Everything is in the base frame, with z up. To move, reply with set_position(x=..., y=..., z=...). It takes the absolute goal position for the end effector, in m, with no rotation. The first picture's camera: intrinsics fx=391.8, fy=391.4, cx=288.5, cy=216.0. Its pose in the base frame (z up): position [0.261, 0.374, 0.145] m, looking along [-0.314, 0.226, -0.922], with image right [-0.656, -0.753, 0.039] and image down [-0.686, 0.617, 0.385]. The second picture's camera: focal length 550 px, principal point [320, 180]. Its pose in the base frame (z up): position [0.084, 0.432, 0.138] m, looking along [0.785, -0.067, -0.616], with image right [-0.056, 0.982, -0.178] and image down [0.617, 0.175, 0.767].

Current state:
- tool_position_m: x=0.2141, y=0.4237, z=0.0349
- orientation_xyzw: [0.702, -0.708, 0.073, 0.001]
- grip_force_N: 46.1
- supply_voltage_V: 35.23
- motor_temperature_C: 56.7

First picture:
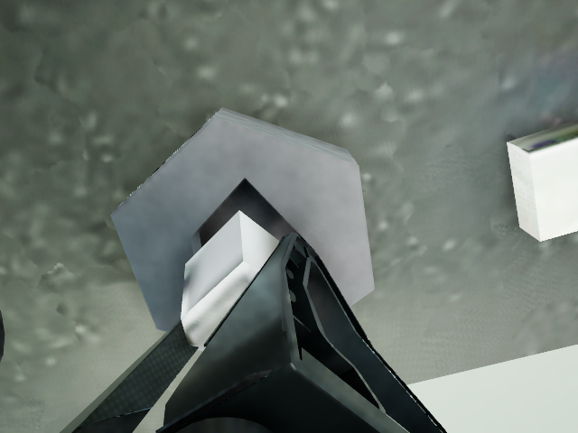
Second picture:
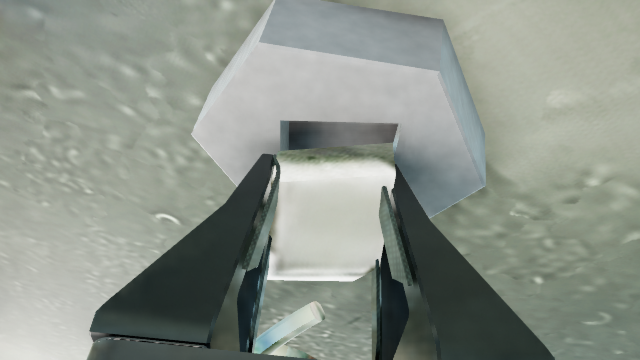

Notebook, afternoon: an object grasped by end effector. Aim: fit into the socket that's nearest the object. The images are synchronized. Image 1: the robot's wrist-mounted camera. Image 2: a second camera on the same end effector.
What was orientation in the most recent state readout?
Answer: [0.702, -0.708, 0.073, 0.001]
